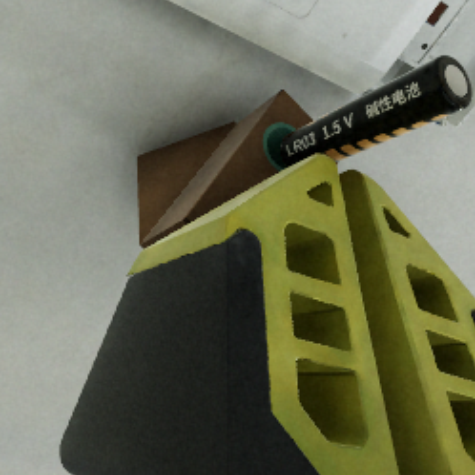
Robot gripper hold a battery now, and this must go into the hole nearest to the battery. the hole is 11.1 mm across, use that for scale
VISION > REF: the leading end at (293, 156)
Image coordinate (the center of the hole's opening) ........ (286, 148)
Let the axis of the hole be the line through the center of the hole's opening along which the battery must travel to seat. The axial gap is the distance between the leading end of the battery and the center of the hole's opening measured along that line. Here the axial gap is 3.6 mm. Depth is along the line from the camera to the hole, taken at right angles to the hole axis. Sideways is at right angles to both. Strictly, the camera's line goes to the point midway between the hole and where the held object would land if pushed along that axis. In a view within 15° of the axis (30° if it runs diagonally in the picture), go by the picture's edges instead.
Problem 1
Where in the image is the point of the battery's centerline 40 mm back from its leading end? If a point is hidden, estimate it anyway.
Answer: (434, 90)
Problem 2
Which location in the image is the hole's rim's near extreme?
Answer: (271, 157)
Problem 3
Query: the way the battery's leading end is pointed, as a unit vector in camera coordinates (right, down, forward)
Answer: [-0.58, 0.29, 0.76]
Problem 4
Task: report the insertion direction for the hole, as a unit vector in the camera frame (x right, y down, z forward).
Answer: [-0.54, 0.34, 0.77]
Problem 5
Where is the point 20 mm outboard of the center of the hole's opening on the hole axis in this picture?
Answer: (340, 115)
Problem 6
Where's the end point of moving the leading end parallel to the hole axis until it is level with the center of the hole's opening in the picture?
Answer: (284, 161)
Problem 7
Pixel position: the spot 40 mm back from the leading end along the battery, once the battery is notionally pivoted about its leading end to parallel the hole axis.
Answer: (425, 78)
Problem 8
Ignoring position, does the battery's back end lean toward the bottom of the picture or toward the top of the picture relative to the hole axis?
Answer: down
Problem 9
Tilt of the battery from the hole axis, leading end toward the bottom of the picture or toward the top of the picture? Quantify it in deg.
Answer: up, 4°
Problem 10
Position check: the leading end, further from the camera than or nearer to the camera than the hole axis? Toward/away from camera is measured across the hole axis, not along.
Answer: nearer
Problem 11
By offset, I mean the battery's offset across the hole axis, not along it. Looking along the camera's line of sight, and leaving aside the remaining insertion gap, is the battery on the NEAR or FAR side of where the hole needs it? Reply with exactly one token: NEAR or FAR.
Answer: NEAR
